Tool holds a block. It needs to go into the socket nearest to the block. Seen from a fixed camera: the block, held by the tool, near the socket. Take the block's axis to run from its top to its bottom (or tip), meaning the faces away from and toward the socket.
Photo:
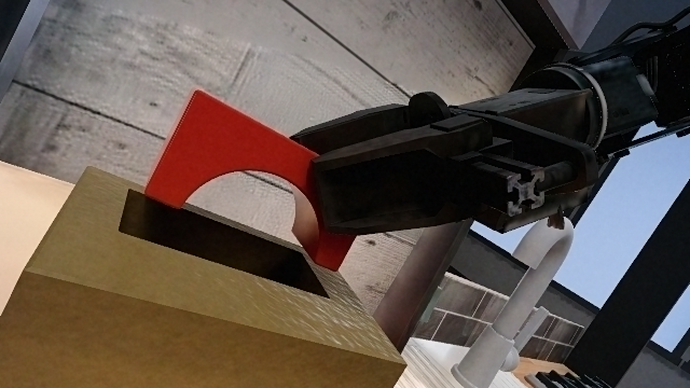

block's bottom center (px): (243,223)
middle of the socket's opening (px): (231,244)
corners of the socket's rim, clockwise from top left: (128,188), (301,252), (330,299), (117,231)
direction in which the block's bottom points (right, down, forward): [-0.48, 0.87, 0.05]
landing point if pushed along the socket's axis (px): (231,245)
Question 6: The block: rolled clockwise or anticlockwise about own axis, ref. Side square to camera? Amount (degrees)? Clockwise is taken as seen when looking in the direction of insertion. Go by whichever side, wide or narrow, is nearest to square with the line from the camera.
anticlockwise, 16.2°
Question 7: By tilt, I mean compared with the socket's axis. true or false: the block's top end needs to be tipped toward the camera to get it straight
true
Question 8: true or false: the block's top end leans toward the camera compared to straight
false
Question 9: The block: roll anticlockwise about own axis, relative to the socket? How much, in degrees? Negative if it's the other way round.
-3.0
